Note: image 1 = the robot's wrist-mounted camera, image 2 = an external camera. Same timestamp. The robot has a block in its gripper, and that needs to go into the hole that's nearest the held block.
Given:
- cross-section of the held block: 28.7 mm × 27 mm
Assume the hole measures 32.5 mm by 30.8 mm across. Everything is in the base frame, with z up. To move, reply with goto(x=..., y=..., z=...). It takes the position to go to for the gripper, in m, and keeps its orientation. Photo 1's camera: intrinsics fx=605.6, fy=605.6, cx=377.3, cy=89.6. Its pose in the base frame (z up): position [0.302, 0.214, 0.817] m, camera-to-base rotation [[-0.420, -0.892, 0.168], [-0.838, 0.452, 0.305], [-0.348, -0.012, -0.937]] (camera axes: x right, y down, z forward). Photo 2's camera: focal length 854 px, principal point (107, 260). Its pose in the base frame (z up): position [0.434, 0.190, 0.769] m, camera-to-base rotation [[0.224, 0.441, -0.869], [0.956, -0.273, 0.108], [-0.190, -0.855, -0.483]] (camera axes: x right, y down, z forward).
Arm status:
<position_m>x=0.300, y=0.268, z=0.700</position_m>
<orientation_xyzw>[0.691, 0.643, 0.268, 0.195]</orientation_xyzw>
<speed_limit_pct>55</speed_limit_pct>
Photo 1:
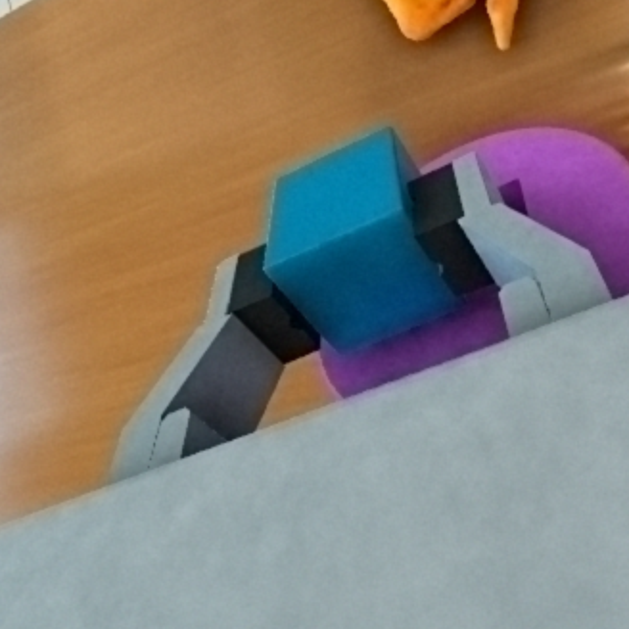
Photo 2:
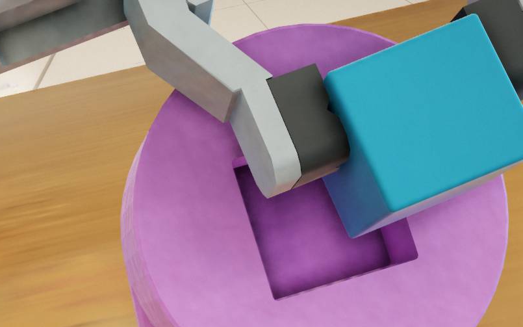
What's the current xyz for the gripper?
x=0.300, y=0.268, z=0.700

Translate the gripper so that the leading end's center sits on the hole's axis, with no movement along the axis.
goto(x=0.304, y=0.254, z=0.694)

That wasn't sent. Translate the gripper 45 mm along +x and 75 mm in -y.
goto(x=0.345, y=0.193, z=0.700)
